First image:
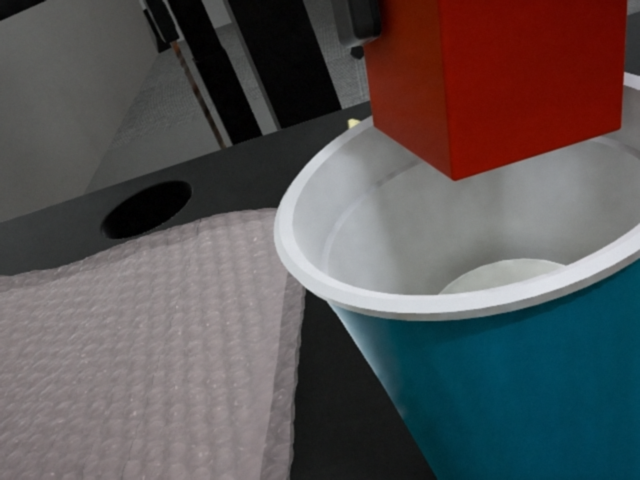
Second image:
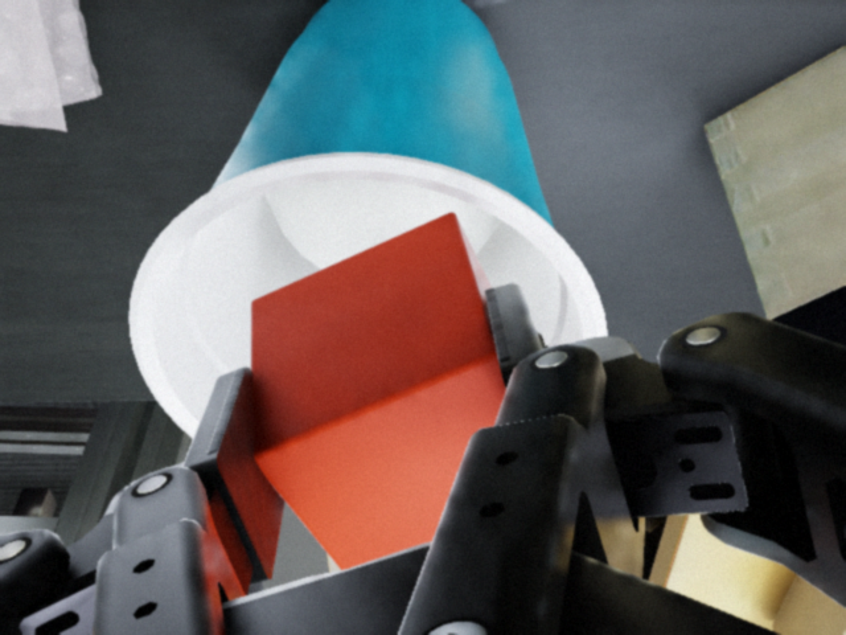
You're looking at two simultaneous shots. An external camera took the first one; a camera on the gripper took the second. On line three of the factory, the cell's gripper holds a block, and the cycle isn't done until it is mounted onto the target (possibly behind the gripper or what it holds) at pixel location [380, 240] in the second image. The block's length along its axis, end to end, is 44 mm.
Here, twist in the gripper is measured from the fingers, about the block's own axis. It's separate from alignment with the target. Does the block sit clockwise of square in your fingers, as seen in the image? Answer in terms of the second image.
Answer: No
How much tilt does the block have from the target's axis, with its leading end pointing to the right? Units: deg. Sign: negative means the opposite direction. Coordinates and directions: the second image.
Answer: -9
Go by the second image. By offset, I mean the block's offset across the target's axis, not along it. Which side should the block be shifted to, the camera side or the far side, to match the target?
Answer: The far side, 9.9 mm.
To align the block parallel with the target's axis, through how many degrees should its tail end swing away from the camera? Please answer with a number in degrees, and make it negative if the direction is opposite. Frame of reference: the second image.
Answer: 6
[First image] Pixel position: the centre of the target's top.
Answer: (502, 287)
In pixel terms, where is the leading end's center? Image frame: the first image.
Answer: (488, 129)
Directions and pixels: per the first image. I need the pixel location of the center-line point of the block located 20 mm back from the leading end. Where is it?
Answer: (484, 49)
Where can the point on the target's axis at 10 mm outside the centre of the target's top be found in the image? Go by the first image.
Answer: (494, 259)
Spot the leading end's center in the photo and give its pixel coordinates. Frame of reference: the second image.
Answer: (396, 333)
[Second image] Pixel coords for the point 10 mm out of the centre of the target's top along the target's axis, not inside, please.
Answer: (377, 266)
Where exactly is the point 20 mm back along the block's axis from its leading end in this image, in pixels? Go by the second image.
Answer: (408, 397)
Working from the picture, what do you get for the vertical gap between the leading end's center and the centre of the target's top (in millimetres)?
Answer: 42.9 mm
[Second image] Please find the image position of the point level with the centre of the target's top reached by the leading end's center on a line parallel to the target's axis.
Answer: (405, 209)
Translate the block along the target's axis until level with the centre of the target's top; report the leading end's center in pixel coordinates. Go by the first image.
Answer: (518, 261)
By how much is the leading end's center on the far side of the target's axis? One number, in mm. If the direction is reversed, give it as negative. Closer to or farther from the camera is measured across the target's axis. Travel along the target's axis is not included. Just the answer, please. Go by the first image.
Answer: 9.6
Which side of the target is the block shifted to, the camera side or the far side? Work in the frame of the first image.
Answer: The far side, 9.6 mm.
